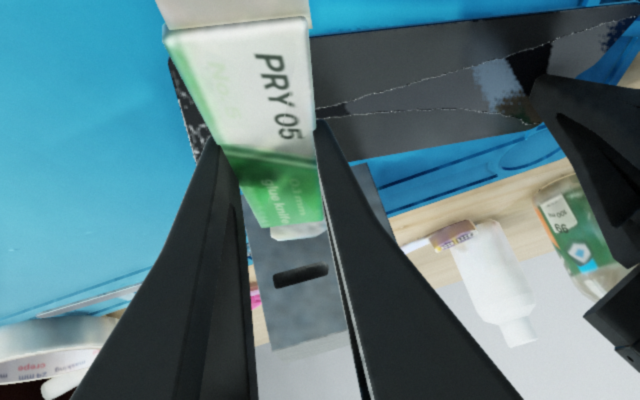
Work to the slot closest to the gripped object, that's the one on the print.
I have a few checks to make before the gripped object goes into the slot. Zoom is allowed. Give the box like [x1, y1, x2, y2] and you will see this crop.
[210, 90, 410, 290]
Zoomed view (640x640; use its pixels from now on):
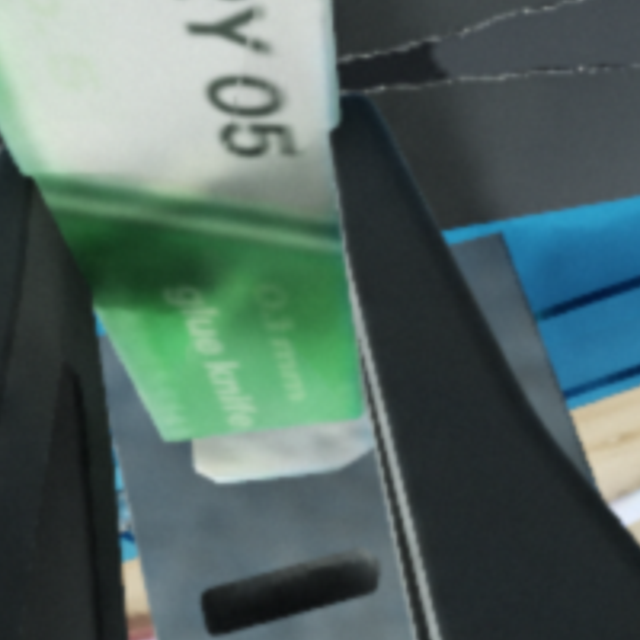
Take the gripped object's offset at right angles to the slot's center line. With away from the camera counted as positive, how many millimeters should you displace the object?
-6.4 mm
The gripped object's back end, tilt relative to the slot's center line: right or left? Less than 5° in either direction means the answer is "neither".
neither
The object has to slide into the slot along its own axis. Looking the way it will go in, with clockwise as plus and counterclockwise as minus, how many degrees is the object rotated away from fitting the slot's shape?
+7°
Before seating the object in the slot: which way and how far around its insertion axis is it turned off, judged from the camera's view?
clockwise 7°
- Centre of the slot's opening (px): (292, 590)
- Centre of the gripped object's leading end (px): (283, 476)
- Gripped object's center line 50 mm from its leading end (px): (230, 265)
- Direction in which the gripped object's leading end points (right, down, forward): [0.04, 0.43, 0.90]
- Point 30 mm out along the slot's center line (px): (271, 514)
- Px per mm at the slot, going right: 7.8
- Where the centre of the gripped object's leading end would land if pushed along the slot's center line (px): (298, 539)
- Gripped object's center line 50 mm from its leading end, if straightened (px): (233, 262)
